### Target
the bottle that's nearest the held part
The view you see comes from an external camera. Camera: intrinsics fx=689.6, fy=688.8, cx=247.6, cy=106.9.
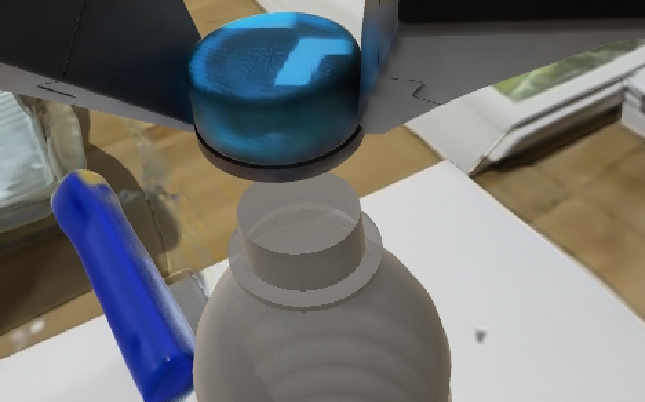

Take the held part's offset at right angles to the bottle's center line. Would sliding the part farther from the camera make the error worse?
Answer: No
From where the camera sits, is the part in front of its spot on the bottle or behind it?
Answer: in front
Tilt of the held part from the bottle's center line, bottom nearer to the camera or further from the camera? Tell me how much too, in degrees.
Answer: further, 1°
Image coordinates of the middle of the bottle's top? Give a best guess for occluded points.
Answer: (298, 207)
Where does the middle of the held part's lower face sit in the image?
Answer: (280, 124)
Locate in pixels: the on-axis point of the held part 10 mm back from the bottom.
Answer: (275, 81)
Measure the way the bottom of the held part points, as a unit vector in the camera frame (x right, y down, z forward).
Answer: [0.12, 0.80, 0.59]
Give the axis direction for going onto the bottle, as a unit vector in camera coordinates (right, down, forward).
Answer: [0.11, 0.80, 0.58]
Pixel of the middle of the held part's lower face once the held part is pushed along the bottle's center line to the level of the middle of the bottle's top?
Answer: (290, 216)
